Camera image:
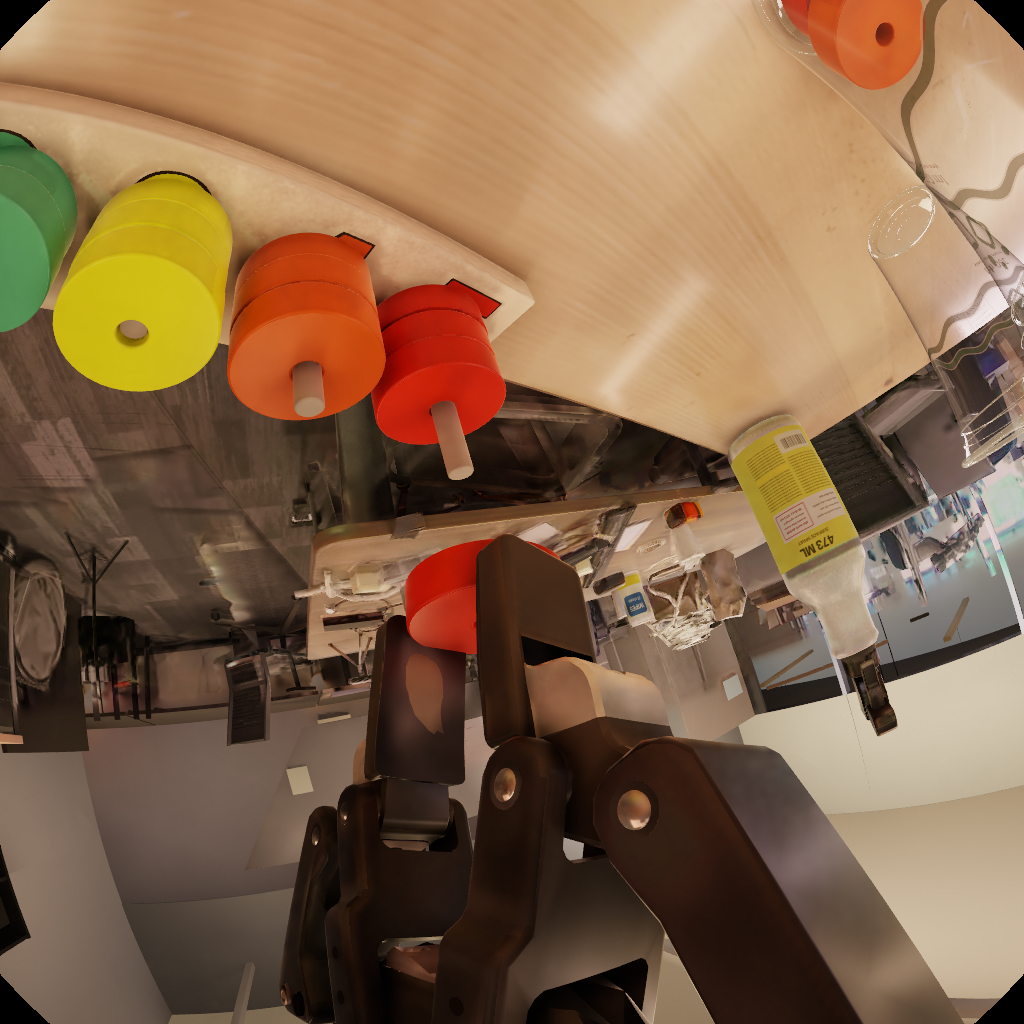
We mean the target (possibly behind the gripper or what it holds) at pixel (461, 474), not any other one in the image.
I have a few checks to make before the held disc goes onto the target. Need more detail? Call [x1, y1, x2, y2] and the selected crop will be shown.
[380, 410, 610, 640]
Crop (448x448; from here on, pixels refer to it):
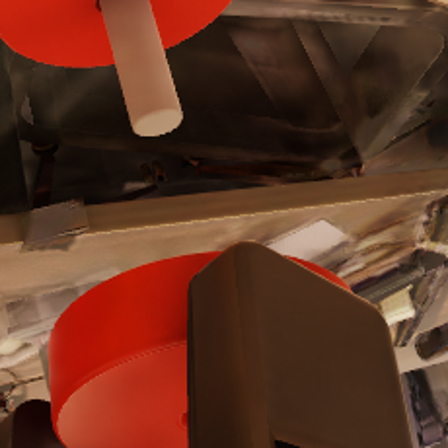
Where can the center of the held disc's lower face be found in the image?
(204, 338)
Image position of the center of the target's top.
(158, 125)
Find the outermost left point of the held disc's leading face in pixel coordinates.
(53, 364)
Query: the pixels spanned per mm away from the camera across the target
3.4
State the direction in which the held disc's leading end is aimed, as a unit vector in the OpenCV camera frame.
[-0.16, -0.78, 0.60]
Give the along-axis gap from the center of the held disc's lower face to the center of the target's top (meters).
0.0294 m
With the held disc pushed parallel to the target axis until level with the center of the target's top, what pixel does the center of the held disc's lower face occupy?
(143, 122)
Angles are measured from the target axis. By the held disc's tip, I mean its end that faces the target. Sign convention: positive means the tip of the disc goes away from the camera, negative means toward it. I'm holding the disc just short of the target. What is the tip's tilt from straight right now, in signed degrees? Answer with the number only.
16
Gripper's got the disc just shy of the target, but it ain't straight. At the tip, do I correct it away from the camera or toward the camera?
Toward
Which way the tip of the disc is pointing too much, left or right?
It points too much to the right.
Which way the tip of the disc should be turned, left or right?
It should be turned to the left.
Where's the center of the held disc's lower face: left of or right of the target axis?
left
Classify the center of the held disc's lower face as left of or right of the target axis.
left
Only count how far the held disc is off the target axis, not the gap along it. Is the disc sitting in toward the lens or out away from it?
in
